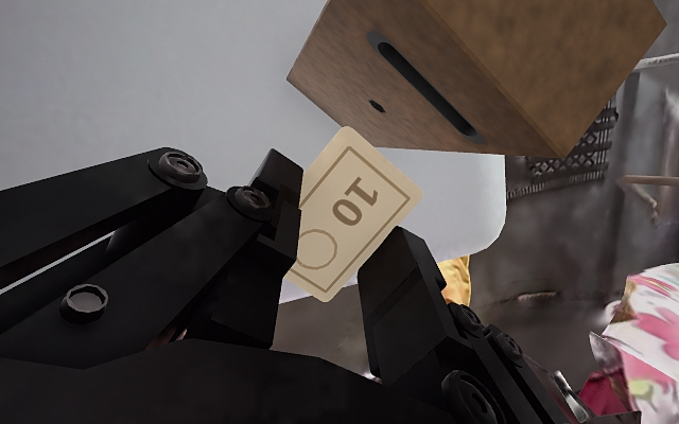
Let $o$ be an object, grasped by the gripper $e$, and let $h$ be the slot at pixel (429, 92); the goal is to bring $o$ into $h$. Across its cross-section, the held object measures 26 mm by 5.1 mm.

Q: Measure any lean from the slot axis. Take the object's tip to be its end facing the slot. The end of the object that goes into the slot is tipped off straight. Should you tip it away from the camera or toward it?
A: away

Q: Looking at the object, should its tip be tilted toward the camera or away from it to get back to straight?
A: away

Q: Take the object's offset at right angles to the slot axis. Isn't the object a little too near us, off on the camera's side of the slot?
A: No

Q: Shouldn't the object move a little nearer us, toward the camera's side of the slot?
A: Yes

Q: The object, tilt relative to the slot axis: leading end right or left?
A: Right

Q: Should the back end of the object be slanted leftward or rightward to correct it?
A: It should be slanted rightward.

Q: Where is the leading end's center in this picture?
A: (387, 159)

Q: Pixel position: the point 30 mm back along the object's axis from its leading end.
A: (306, 254)

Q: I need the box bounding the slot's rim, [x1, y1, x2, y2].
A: [378, 42, 476, 136]

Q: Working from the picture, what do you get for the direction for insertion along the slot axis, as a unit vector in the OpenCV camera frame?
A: [0.60, -0.80, -0.02]

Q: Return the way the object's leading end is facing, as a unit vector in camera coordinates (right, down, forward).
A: [0.64, -0.75, -0.16]

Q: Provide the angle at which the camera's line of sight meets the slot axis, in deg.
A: 67°

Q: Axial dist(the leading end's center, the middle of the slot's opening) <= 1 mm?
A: No

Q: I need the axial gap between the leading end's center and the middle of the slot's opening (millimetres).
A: 12.9 mm

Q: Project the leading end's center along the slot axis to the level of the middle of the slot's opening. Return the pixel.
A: (421, 114)

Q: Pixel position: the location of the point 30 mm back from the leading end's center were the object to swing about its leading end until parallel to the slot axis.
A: (310, 262)
